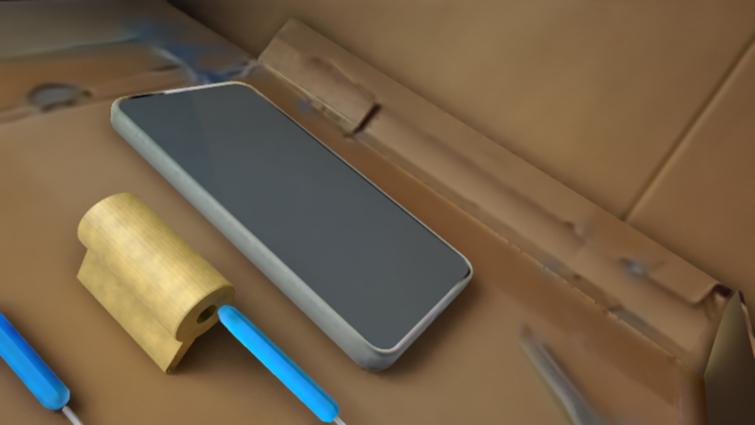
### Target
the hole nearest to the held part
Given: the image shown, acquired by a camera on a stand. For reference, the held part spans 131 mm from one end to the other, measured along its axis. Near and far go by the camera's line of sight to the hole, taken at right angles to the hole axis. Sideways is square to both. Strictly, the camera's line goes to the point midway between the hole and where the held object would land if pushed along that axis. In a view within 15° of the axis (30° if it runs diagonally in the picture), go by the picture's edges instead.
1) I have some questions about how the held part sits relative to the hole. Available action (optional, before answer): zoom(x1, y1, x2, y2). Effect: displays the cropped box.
zoom(160, 260, 280, 380)
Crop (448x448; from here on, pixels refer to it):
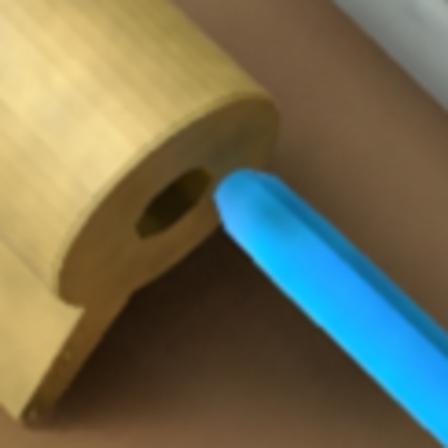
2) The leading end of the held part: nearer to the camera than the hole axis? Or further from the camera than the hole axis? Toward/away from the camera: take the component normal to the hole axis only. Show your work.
Leading end at [229, 182], hole at [174, 202]
Gap along the axis ≈ 1.4 mm
Pushed straight in, it lands at [217, 171]
Its miss has a component of 7.5 px further from the camera
Scale that way ≈ 4.83 px/mm
Offset = 7.5 / 4.83 = 1.6 mm
Final answer: Further
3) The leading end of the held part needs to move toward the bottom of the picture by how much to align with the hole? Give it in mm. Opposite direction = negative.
3.7
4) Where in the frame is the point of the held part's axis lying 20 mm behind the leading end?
[407, 353]
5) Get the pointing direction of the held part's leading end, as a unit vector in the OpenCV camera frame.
[-0.76, -0.58, 0.29]
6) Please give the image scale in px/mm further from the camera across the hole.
4.9
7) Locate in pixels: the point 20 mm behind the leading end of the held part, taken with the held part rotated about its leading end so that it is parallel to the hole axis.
[407, 356]
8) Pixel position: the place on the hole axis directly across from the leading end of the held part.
[186, 213]
